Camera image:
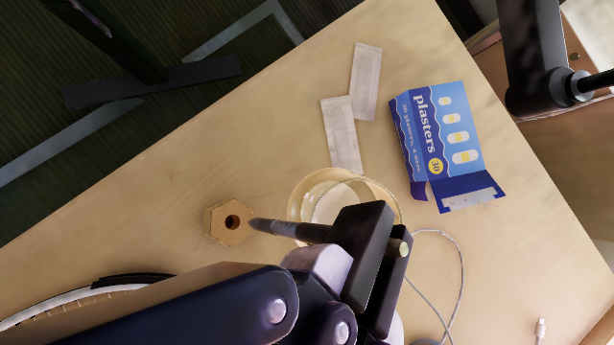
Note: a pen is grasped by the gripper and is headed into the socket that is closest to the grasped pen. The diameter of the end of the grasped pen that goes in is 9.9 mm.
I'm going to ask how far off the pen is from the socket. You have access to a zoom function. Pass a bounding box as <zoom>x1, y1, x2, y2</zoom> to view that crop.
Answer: <zoom>190, 170, 290, 270</zoom>
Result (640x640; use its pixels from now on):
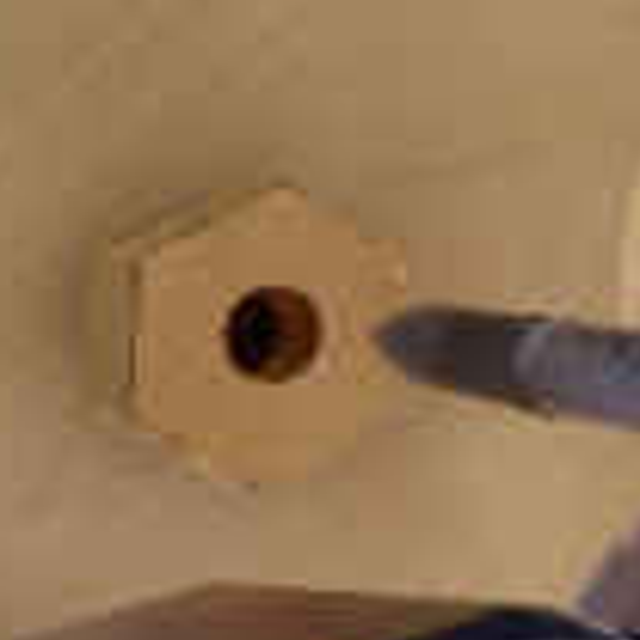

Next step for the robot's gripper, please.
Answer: Tilt the pen's back end 2.1° left and 2.3° up in the image, pivoting on its leading end. Move the pen 4.1 mm left. Then push it straight in.
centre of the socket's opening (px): x=274, y=333
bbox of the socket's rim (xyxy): [224, 284, 322, 383]
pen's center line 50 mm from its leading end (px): x=553, y=366
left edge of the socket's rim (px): x=222, y=334
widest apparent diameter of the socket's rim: 102 px
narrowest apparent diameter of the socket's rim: 96 px
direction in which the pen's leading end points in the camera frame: [-0.54, 0.11, 0.83]

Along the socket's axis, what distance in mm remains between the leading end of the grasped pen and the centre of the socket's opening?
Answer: Can't tell exactly from nearly end-on: roughly 26 to 50 mm. A look from the side would help.
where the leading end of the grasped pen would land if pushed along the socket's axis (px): x=303, y=331
